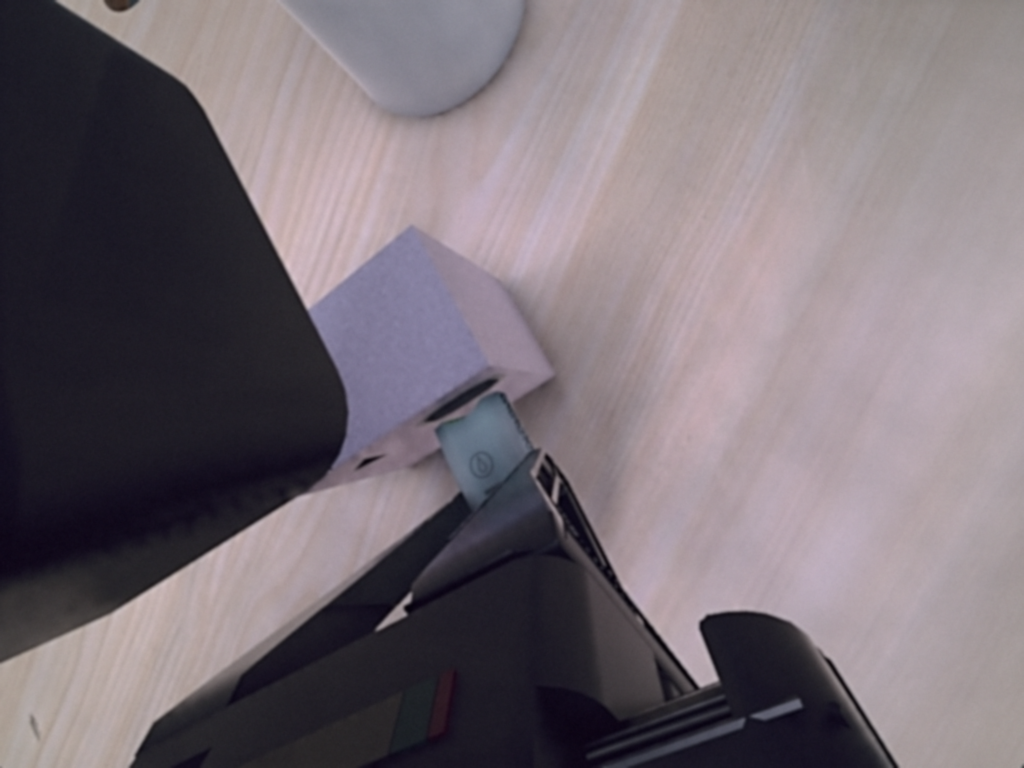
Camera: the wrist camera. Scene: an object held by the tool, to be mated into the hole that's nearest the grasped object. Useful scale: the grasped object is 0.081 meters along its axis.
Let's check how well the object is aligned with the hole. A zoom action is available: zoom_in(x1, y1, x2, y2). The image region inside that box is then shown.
zoom_in(400, 370, 550, 520)
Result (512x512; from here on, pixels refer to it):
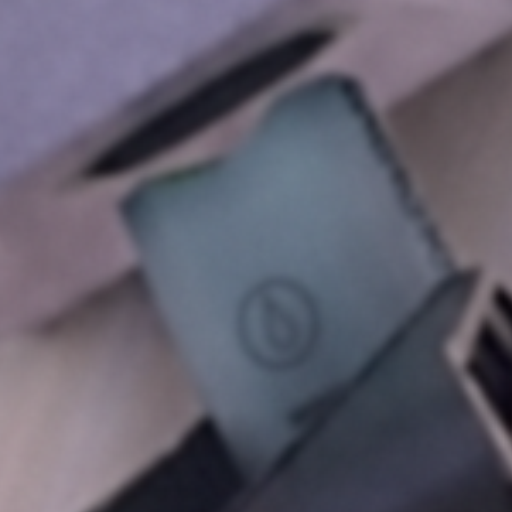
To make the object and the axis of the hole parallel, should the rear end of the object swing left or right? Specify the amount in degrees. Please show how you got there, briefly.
Leading end at [238, 142]
20 mm back along its center line: [335, 345]
If it were straight, that would be at [345, 343]
The difference has a component of 9.6 px left
At about 11.71 px/mm, that's 9.6 / 11.71 = 0.8 mm
Its rear end leans asin(0.8 / 20) = 2° that way, so its leading end points right
Final answer: right, 2°
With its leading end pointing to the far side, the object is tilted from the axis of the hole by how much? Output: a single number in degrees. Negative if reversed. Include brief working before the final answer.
If it were straight, the object would be seen about 79° from end-on
It's seen about 74° from end-on
Its rear end leans 79 - 74 = 5° to the near side, so its leading end points to the far side
Final answer: 5
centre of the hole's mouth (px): [208, 106]
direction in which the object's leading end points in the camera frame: [-0.44, -0.85, 0.28]
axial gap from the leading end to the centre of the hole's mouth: 3.8 mm
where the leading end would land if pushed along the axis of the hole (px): [218, 105]
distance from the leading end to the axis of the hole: 1.8 mm
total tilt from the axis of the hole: 5°
